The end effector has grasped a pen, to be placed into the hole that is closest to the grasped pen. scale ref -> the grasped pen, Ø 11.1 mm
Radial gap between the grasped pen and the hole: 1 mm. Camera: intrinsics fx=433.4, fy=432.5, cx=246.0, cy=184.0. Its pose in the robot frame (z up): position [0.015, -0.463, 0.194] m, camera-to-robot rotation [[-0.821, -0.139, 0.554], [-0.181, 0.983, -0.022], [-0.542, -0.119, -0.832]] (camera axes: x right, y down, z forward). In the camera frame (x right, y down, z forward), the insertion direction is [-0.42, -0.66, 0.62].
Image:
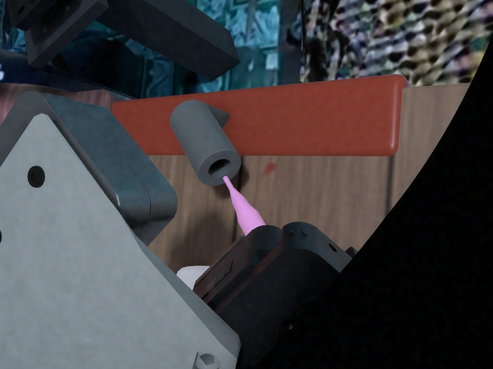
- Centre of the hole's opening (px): x=220, y=168
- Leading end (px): x=225, y=177
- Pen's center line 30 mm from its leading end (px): x=248, y=217
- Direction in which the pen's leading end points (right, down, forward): [-0.41, -0.66, 0.63]
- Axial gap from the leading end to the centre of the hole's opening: 2.3 mm
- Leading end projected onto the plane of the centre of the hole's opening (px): x=223, y=175

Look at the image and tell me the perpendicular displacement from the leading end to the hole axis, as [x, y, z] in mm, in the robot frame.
[-0.8, -2.9, 5.2]

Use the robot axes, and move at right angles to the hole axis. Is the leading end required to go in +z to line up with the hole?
Yes

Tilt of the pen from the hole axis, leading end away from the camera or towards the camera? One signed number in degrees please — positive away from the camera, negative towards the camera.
1

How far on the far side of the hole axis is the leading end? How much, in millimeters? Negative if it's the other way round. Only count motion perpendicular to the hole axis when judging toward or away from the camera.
6.0

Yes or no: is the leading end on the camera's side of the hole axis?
No

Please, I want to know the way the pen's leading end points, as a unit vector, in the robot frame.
[0.78, -0.59, -0.23]

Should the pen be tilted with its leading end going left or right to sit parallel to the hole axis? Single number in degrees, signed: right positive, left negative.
0
